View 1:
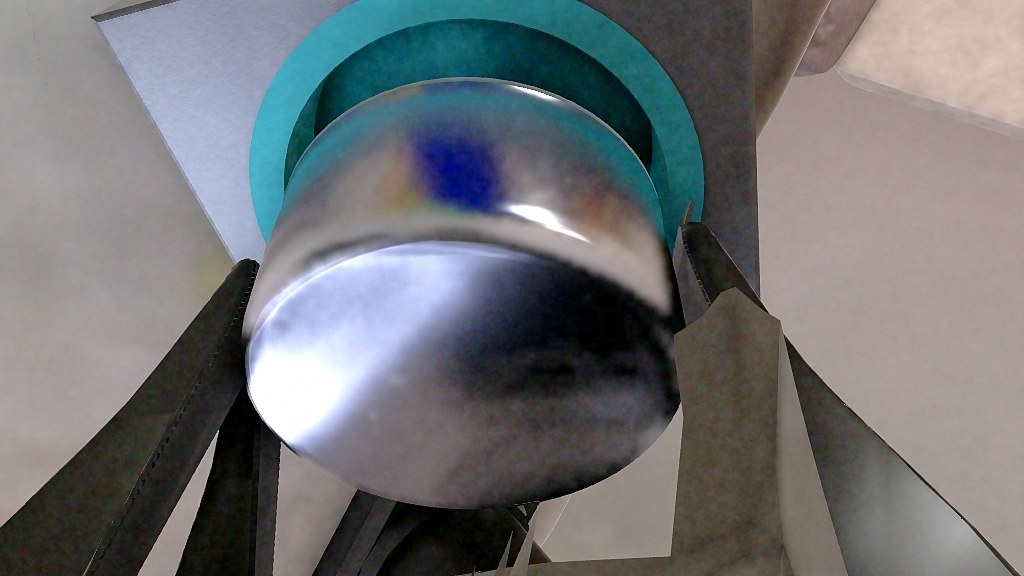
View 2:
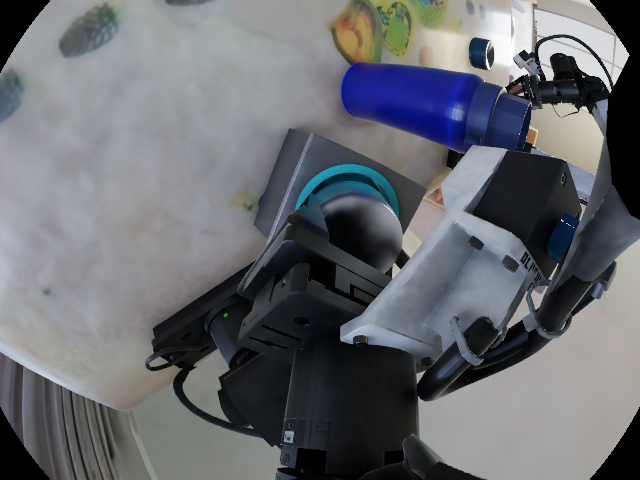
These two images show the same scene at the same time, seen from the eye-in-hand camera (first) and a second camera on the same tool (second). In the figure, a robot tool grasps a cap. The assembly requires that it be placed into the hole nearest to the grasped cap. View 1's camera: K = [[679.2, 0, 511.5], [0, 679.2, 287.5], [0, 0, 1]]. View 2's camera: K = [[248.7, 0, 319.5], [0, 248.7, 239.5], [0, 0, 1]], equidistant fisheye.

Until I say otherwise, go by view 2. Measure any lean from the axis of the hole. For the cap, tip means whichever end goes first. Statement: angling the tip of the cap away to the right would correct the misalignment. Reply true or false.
false
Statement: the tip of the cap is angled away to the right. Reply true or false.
true
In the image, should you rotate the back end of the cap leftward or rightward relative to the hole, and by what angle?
Rightward, 2°
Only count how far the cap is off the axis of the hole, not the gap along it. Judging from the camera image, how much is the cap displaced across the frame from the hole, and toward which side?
2.6 mm toward the left
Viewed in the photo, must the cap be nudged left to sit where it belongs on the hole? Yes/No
No
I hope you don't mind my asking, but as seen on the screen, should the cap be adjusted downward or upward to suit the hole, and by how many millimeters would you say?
Upward, 3.0 mm
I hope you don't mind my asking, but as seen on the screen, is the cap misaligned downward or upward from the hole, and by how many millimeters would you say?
Downward, 3.0 mm
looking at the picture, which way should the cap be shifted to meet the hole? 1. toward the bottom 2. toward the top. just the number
2
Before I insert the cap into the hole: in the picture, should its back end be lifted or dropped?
Lifted
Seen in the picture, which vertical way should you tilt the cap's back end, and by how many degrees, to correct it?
Up, 6°
